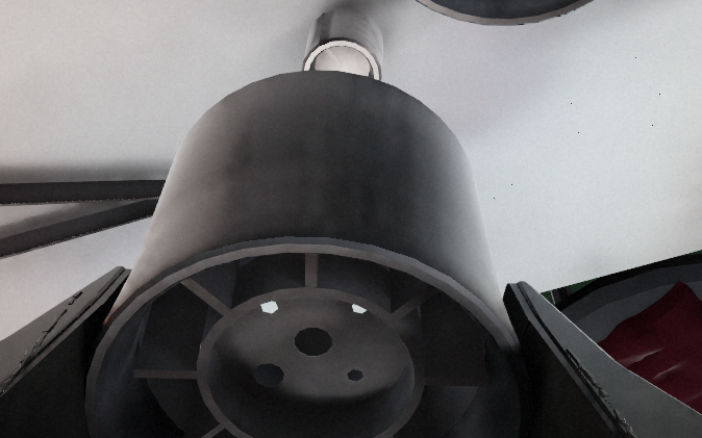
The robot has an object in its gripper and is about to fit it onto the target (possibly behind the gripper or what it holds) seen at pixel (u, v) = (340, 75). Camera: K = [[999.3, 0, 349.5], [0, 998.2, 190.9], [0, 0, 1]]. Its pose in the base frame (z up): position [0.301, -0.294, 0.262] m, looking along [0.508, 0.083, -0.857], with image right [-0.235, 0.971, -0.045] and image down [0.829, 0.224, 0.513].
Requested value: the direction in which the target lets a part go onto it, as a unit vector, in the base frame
[0.00, 0.00, -1.00]
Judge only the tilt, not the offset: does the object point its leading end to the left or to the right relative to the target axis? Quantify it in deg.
left, 2°
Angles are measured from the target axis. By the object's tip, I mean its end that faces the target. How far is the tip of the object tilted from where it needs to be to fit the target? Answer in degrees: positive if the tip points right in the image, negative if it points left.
-2°
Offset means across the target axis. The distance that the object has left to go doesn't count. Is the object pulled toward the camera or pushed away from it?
pulled
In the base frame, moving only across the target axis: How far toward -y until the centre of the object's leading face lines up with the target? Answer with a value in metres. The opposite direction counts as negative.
-0.0005
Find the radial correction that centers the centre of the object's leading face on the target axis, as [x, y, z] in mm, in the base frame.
[1.8, 0.5, 0.0]
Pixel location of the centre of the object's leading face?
[322, 210]
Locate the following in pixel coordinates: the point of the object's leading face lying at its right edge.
[475, 227]
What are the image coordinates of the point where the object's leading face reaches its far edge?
[307, 330]
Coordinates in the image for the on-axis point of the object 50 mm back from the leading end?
[307, 424]
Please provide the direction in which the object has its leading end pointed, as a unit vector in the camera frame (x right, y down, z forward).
[0.01, -0.52, 0.85]
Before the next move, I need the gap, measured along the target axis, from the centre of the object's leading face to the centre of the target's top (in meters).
0.0593 m
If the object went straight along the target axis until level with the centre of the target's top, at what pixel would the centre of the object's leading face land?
[340, 67]
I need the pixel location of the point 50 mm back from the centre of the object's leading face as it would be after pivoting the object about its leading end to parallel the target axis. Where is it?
[295, 420]
